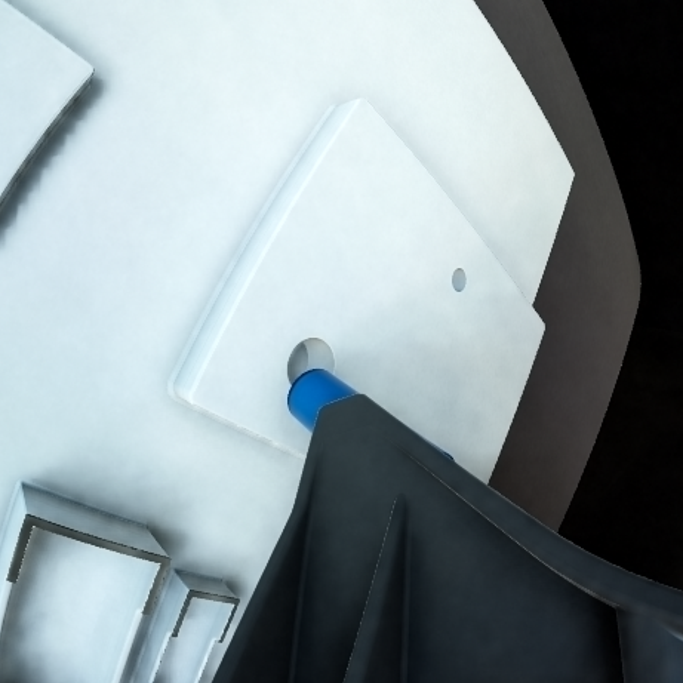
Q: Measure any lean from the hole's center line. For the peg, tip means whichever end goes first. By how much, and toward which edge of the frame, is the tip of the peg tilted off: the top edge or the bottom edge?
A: 13° toward the top edge
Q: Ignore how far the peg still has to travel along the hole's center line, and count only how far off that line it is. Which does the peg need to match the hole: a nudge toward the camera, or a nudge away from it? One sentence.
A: It needs a nudge away from the camera.
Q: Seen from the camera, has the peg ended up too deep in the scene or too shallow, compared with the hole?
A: Too shallow
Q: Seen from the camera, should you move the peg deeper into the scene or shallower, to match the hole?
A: Deeper
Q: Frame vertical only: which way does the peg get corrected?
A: Toward the top
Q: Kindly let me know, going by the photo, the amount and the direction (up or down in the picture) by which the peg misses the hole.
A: Down, 7.6 mm
